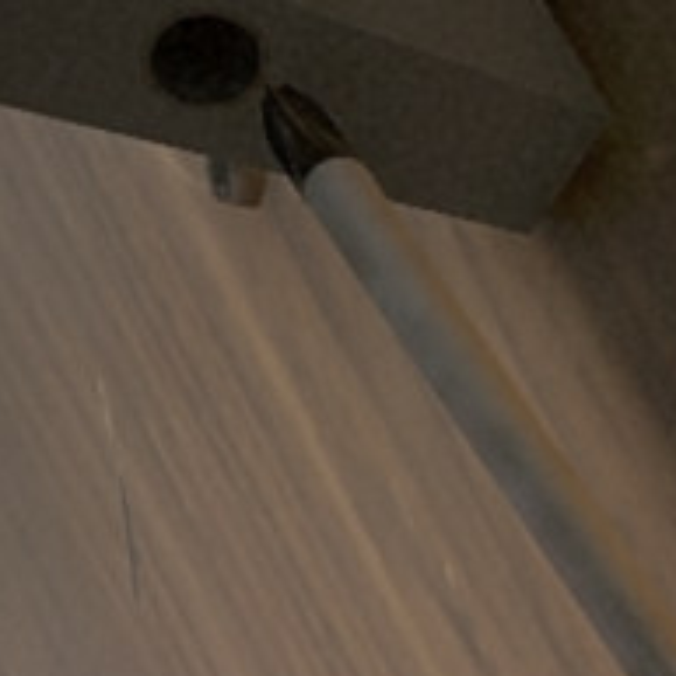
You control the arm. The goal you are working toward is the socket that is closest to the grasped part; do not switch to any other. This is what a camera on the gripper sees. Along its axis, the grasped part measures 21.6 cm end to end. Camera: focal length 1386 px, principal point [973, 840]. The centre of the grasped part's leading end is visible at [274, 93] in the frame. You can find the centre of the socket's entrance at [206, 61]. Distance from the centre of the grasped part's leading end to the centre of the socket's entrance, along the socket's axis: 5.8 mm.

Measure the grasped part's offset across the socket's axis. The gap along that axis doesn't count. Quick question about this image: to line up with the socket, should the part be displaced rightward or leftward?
It should be displaced leftward.

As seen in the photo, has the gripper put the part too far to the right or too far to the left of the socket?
It has put it too far to the right.

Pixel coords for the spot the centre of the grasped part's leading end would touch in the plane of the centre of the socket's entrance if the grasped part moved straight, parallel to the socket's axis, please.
[246, 44]

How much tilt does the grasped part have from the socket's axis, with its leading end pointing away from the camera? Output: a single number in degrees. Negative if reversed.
0

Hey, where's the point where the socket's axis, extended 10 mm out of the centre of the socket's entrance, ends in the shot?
[255, 148]

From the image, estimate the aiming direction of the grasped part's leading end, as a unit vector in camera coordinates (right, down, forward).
[-0.57, -0.81, 0.14]

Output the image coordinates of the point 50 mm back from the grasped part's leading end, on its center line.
[572, 533]

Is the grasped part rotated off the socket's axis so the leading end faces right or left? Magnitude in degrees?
left, 4 degrees

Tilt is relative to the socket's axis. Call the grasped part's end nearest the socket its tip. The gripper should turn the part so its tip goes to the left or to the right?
So the tip goes to the right.

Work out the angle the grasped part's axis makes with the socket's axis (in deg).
4 degrees
